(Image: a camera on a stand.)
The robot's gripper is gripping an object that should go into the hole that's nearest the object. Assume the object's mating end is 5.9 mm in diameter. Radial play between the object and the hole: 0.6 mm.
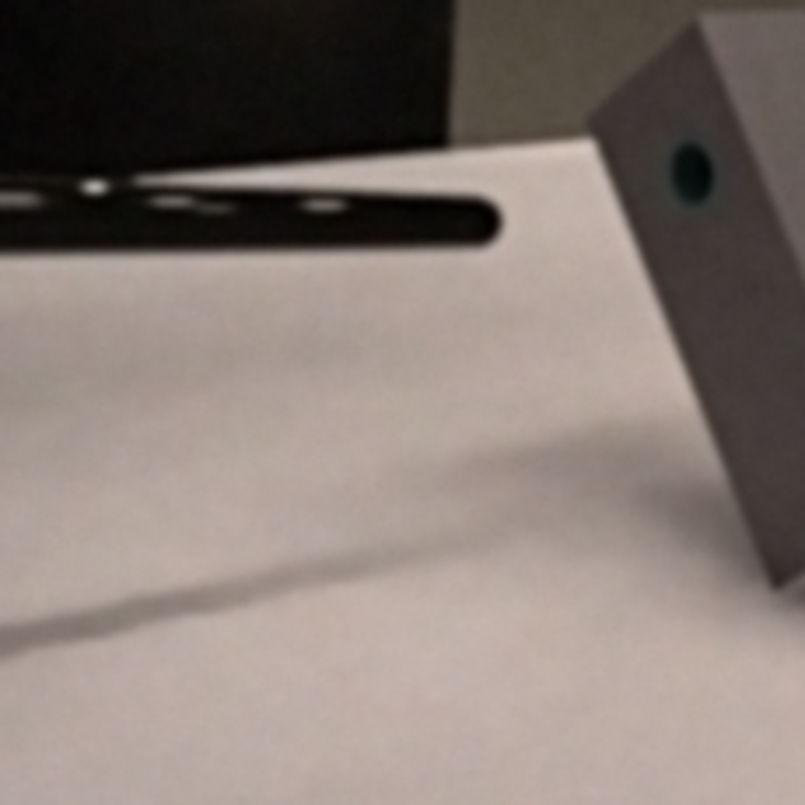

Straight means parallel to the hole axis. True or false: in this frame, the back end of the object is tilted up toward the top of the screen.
True
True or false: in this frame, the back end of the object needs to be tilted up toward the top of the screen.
False
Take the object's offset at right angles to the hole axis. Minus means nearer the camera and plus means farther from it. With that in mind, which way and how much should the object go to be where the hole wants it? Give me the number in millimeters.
+1.8 mm
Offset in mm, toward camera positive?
1.8 mm
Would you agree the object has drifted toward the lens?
Yes
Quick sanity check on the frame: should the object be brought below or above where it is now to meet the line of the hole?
Above
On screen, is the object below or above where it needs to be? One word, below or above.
below
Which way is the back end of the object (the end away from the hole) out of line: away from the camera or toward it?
Toward it
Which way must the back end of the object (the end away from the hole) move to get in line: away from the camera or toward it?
Away from the camera
